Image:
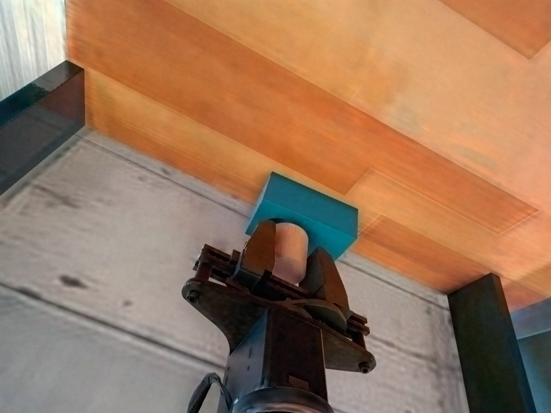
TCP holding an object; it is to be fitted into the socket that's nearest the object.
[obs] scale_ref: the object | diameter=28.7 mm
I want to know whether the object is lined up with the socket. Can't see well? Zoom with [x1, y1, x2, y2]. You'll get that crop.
[220, 190, 350, 320]
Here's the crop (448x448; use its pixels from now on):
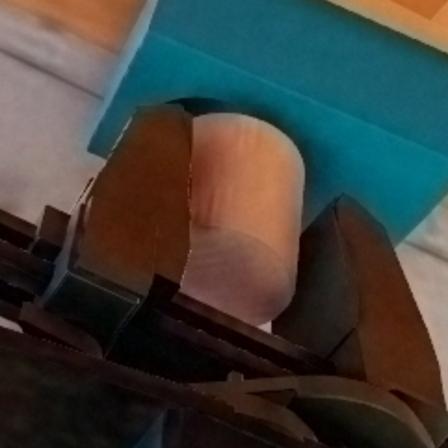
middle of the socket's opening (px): [210, 147]
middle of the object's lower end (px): [230, 166]
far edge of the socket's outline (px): [200, 191]
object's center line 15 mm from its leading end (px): [222, 223]
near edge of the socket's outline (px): [221, 100]
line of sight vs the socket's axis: 50 deg
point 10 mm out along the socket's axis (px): [200, 185]
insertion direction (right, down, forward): [0.20, -0.69, 0.70]
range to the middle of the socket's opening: 22.6 cm
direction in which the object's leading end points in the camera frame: [0.14, -0.62, 0.77]
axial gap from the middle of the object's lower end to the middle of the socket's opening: 9 mm
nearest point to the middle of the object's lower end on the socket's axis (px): [201, 180]
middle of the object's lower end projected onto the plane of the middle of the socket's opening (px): [238, 133]
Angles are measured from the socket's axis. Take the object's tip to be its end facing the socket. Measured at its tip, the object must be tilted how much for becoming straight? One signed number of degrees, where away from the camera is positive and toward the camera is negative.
-6°
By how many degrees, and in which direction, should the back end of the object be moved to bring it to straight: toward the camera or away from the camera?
6°, away from the camera
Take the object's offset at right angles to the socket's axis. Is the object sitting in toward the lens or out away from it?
in
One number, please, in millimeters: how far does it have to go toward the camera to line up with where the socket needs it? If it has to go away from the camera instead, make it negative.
-6 mm
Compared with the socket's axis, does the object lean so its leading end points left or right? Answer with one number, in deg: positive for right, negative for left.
-3
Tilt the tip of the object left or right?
Right
